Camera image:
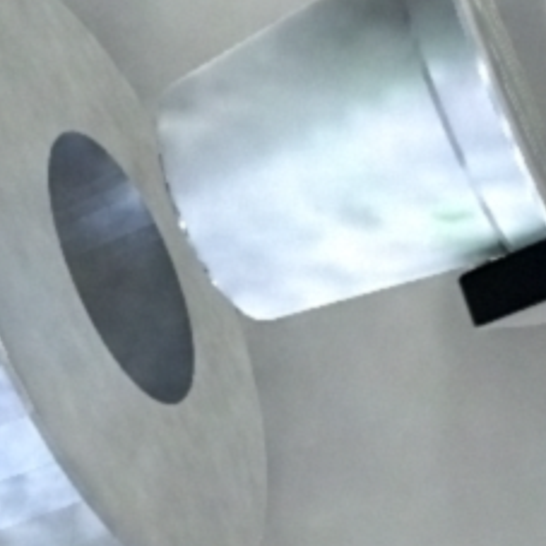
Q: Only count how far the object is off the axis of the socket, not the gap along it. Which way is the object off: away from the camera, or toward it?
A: away

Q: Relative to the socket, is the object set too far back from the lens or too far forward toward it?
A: Too far back from the lens, 5.8 mm.

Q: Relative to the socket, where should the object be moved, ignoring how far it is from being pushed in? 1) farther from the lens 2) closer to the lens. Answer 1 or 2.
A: 2

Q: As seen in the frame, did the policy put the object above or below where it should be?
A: Above

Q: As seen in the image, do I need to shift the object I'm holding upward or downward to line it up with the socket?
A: downward

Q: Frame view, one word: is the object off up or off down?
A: up

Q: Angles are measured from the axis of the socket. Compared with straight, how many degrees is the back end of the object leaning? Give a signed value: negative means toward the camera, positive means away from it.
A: -4°

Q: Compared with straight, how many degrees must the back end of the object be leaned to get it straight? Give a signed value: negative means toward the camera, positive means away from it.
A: +4°
